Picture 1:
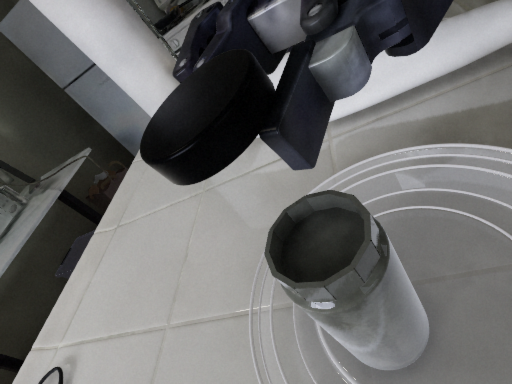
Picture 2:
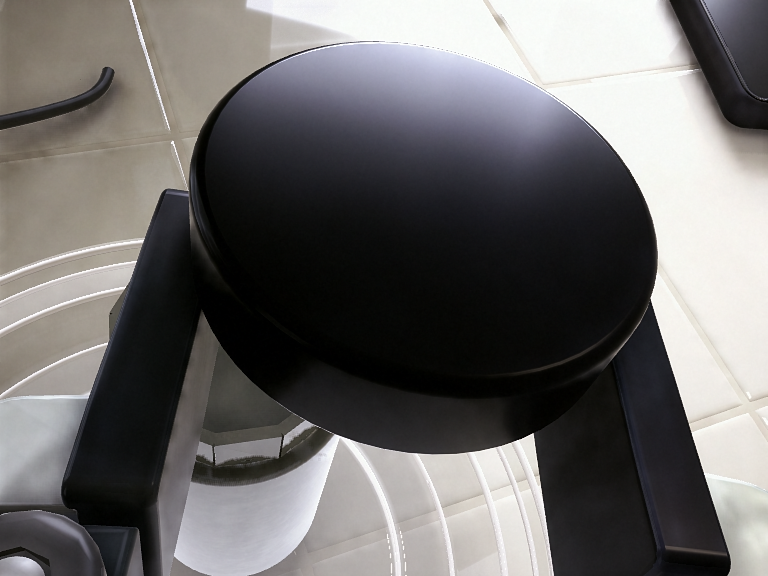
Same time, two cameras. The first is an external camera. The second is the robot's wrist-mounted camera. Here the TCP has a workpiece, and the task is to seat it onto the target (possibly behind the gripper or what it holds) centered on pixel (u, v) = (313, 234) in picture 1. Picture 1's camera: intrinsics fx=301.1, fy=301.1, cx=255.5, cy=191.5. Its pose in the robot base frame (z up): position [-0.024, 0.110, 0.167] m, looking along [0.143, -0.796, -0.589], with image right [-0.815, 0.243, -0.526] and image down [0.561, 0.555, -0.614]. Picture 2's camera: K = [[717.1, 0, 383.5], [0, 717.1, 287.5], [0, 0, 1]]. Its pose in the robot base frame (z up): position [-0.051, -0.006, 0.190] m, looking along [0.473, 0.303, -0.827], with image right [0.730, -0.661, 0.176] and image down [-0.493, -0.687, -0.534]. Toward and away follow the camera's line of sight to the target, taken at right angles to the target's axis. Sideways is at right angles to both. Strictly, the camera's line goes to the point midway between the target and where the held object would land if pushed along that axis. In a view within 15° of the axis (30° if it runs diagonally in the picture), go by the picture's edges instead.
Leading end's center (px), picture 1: (216, 128)
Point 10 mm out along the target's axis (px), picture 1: (301, 218)
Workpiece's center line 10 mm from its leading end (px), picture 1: (195, 106)
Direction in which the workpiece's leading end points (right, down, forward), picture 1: [0.57, 0.54, 0.62]
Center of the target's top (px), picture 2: (234, 328)
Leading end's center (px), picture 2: (409, 259)
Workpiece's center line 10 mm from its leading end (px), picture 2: (431, 193)
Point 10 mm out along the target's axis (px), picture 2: (234, 296)
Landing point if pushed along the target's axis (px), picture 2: (353, 412)
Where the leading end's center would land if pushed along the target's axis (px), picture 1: (279, 204)
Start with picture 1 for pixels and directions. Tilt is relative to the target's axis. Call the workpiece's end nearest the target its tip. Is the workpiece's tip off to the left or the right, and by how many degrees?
The right, 4°
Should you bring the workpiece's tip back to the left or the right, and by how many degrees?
The left, 4°
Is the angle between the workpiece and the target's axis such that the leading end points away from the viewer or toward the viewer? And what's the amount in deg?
Away, 3 deg
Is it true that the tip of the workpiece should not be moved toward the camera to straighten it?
No
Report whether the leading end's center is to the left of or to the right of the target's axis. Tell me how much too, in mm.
Left, 3.1 mm
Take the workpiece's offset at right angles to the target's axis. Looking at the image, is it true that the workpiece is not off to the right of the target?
Yes
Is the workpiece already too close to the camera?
No
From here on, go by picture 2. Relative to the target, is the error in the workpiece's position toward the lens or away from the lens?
Toward the lens
